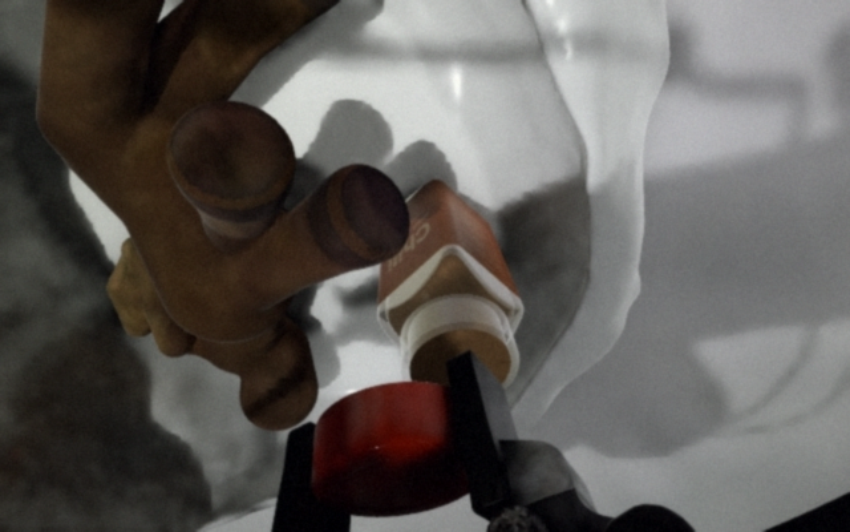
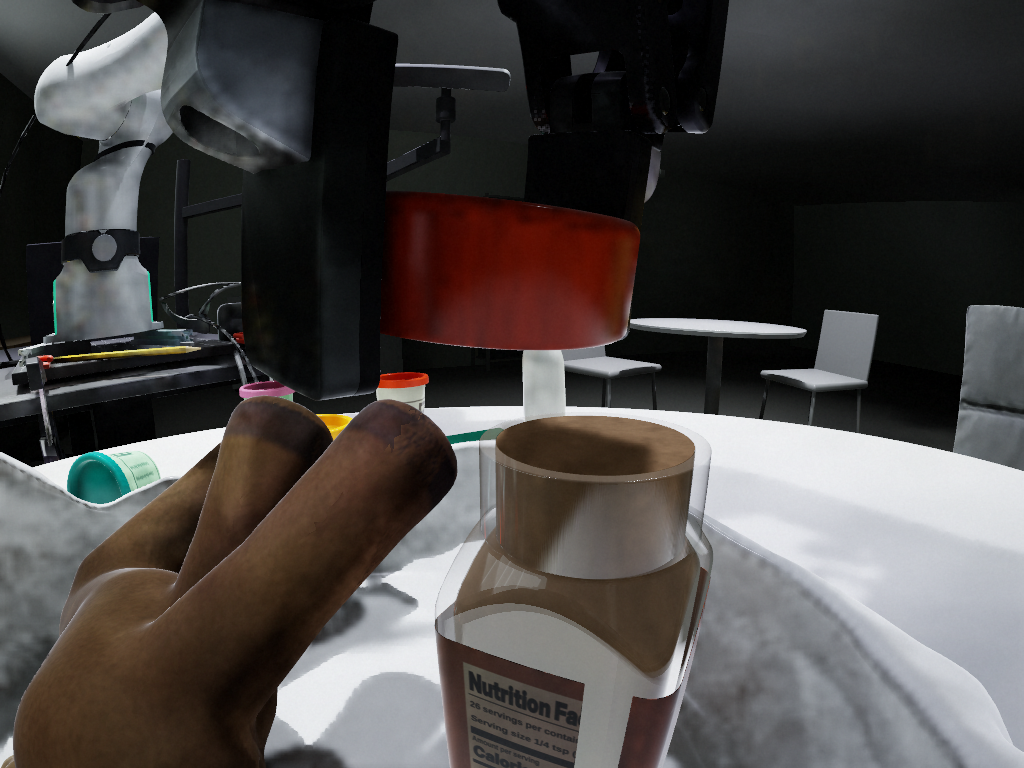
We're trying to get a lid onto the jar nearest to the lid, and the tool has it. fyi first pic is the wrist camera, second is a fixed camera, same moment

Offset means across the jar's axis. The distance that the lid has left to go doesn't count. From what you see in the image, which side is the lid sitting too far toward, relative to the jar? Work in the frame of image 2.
The left
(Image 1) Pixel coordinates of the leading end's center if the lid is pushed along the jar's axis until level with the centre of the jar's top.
[398, 370]
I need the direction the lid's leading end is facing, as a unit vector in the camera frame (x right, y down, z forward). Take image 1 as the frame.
[-0.12, -0.66, 0.74]
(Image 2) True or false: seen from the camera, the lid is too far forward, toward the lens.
True
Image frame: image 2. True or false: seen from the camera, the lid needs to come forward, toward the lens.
False
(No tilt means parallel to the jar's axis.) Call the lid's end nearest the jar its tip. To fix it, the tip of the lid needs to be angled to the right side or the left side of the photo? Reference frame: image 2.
It needs to be angled to the right side.
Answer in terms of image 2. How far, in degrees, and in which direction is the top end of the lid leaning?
7° to the right
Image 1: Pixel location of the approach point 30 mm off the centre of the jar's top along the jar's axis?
[474, 455]
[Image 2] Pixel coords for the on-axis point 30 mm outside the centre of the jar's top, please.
[599, 250]
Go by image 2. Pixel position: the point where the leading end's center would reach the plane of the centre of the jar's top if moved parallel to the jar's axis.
[475, 449]
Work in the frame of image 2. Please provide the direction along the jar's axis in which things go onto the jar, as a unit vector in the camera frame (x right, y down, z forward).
[0.00, 0.98, 0.18]
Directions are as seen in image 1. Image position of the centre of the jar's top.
[460, 369]
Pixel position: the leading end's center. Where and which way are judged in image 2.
[473, 308]
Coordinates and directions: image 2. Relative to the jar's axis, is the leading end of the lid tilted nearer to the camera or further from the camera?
further
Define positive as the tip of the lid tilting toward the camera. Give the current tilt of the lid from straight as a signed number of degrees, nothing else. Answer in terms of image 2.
-8
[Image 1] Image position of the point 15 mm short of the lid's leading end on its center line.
[402, 485]
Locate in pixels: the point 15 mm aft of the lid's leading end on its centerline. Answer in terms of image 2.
[484, 204]
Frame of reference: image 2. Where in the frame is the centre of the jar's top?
[595, 438]
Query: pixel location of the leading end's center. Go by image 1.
[397, 427]
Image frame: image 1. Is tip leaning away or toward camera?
toward
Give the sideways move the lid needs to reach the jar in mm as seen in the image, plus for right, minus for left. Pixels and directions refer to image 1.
+20 mm
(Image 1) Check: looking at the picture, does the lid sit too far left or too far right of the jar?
Too far left
